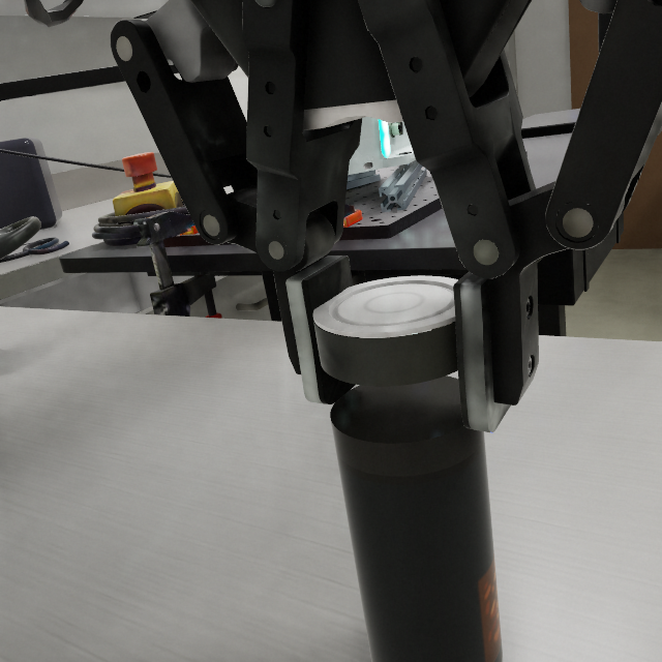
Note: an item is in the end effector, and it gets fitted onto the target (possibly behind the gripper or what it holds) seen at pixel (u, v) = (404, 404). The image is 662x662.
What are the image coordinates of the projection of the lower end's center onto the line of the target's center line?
(396, 343)

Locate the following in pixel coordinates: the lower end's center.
(399, 349)

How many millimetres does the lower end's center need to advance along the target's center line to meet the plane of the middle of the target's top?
17.7 mm

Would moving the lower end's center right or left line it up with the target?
Left

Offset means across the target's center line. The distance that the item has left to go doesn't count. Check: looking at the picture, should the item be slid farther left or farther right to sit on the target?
Farther left

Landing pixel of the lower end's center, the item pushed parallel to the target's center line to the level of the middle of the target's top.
(407, 412)

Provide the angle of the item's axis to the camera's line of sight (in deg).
67°

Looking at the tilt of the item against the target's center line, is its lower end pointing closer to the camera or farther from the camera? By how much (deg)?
Farther, 1°

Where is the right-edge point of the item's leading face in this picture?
(481, 339)

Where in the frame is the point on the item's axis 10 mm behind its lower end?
(395, 312)

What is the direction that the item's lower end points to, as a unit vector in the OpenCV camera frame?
[0.15, 0.92, 0.35]

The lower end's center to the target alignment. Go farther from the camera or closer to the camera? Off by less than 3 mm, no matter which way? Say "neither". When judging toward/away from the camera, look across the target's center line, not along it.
Farther

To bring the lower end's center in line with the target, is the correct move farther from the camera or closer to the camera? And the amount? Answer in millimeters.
Farther, 4.6 mm

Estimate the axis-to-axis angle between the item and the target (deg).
1°
